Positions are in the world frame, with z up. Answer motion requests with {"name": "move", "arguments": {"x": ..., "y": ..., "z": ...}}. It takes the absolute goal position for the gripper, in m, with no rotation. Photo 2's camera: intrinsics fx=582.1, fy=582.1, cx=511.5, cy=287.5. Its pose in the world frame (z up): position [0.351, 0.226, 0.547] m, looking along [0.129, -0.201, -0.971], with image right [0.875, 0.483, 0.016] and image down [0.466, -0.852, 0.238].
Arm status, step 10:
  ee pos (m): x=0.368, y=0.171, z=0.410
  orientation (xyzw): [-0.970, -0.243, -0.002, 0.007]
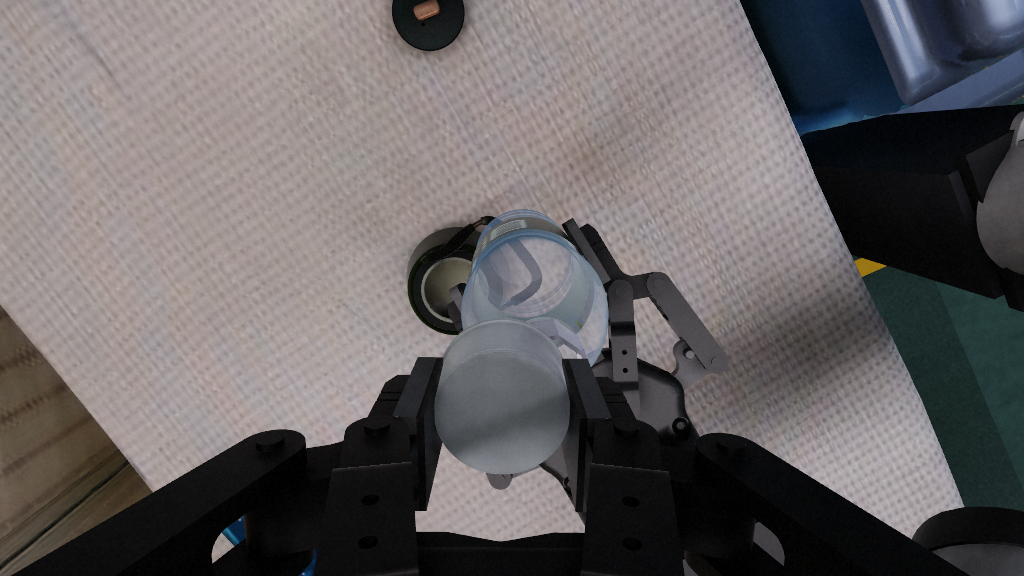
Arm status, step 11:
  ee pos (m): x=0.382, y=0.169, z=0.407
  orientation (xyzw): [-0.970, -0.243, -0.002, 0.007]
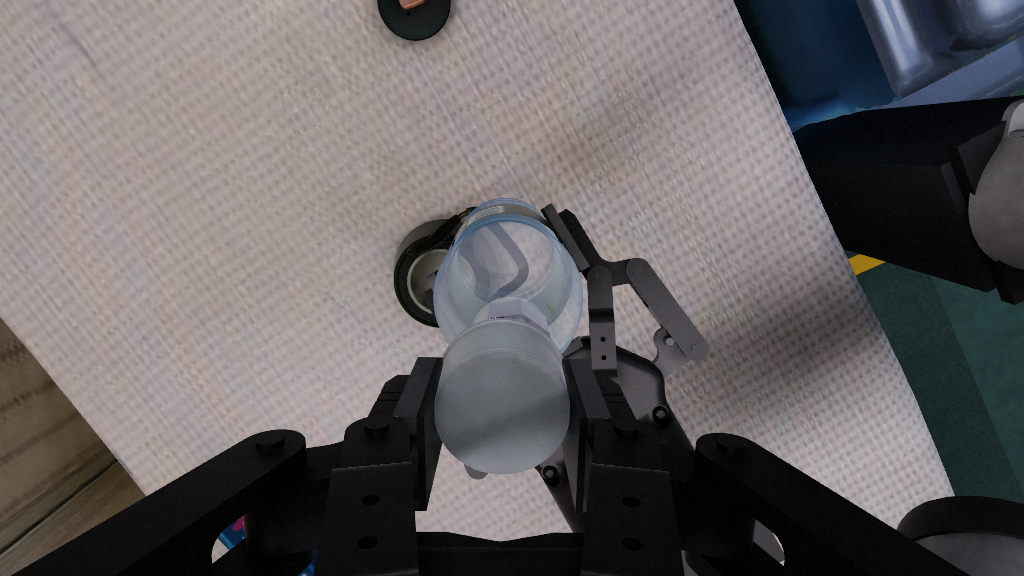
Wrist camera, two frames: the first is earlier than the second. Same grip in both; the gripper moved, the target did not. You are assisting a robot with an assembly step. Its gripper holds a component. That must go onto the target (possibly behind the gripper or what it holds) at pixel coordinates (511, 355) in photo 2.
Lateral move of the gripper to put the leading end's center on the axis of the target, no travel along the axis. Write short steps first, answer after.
Now at x=0.382, y=0.169, z=0.407
Move by x=0.003, y=0.000, z=0.000
x: 0.382 + 0.003 = 0.385
y: 0.169 + 0.000 = 0.169
z: 0.407 + 0.000 = 0.407
So: {"name": "move", "arguments": {"x": 0.385, "y": 0.169, "z": 0.407}}

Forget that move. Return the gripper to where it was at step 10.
{"name": "move", "arguments": {"x": 0.368, "y": 0.171, "z": 0.410}}
